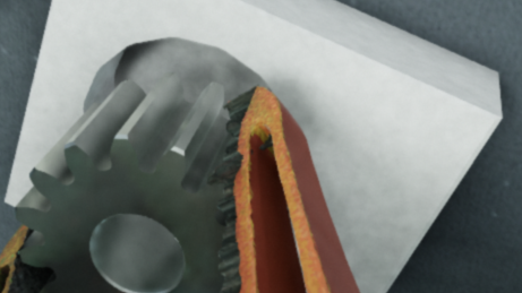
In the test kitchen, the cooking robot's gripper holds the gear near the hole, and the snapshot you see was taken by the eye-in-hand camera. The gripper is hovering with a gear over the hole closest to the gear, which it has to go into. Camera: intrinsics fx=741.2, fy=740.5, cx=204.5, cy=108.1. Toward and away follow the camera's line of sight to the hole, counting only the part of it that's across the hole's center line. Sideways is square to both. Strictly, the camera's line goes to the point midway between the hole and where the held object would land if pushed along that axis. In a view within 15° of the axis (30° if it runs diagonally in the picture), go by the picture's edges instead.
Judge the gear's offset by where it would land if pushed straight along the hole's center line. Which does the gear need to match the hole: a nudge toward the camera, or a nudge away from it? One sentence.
It needs a nudge toward the camera.

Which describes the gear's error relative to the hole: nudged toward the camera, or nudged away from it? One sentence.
It's nudged away from the camera.

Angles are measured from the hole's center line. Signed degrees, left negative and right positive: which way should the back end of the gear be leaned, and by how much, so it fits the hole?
-2°

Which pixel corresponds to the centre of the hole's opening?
(184, 142)

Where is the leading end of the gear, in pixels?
(180, 176)

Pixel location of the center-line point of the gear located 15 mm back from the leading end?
(156, 220)

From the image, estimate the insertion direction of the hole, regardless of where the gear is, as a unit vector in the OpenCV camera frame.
[0.30, -0.44, 0.85]

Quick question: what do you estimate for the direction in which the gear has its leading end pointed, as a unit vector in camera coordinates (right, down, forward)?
[0.24, -0.41, 0.88]

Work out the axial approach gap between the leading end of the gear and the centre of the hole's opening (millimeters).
7.1

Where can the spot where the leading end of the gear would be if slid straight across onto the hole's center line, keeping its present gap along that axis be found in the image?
(172, 160)

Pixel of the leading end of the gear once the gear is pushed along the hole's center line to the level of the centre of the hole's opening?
(192, 157)

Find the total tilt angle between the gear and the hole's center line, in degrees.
4
